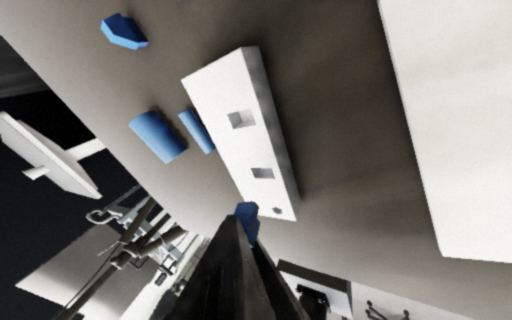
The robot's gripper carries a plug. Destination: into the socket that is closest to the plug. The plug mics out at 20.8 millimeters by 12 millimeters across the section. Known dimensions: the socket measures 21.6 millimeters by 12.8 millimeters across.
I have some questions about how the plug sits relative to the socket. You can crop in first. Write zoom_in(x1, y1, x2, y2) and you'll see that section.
zoom_in(200, 140, 300, 240)
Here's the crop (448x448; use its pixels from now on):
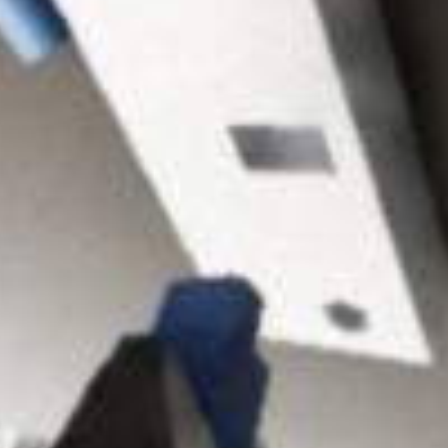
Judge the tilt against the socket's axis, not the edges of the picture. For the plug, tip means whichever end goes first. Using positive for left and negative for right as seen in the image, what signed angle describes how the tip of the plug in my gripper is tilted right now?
11°
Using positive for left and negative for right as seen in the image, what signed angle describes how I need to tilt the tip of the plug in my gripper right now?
-11°
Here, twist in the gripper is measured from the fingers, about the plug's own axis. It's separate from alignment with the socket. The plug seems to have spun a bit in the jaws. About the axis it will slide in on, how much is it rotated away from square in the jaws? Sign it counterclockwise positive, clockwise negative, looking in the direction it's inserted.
-7°
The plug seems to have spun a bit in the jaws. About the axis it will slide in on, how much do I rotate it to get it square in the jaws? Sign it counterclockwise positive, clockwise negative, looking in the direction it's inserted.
7°
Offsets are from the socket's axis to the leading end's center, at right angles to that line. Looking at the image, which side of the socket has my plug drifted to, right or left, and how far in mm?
Right, 2.0 mm
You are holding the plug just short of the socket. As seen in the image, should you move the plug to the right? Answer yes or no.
No
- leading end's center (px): [212, 291]
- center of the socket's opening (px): [280, 149]
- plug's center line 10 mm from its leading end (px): [195, 348]
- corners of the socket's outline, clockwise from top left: [225, 125], [320, 123], [338, 174], [245, 172]
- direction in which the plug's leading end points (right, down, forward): [0.22, -0.65, 0.73]
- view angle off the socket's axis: 47°
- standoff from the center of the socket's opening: 35.5 mm
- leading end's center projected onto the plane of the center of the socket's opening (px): [289, 153]
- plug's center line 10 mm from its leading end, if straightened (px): [183, 343]
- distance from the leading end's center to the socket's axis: 2.1 mm
